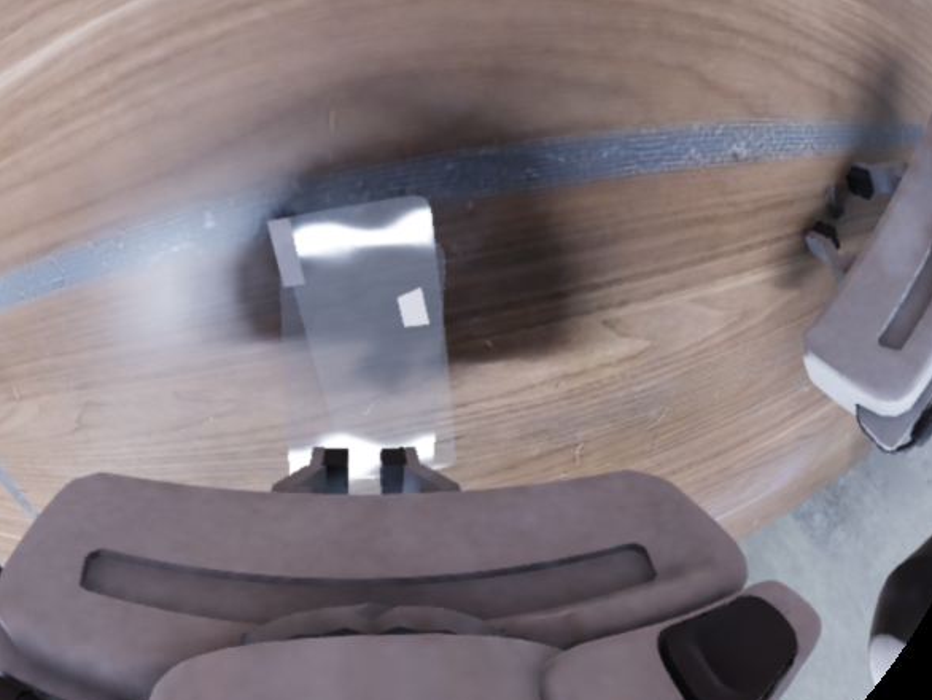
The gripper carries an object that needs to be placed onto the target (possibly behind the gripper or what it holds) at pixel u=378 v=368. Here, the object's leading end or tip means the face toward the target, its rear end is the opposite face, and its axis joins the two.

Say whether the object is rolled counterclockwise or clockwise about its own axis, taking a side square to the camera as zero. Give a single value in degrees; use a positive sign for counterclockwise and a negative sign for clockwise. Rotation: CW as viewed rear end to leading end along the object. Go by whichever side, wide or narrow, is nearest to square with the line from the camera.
-0.5

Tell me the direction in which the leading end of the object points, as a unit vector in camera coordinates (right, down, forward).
[-0.04, -0.18, 0.98]

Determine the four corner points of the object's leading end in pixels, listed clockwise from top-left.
(280, 239), (445, 241), (422, 560), (299, 560)

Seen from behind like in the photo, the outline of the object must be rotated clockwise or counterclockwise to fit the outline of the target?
counterclockwise

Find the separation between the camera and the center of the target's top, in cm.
20.1 cm

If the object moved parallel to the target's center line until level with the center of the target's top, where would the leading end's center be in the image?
(361, 381)

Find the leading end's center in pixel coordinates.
(361, 430)

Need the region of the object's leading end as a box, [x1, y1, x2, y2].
[280, 239, 445, 560]

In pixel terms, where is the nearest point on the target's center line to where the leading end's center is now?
(381, 417)

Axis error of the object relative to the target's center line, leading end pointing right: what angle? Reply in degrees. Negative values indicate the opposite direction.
-0.7

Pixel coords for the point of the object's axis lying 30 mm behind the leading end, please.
(361, 472)

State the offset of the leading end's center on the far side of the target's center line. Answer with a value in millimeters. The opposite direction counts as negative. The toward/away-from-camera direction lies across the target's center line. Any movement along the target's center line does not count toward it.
+7.1

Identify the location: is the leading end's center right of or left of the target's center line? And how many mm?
Left, 8.2 mm

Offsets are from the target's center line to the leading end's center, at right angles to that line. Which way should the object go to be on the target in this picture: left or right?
right

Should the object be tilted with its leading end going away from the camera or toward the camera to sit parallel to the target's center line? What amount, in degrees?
Toward, 14.9°
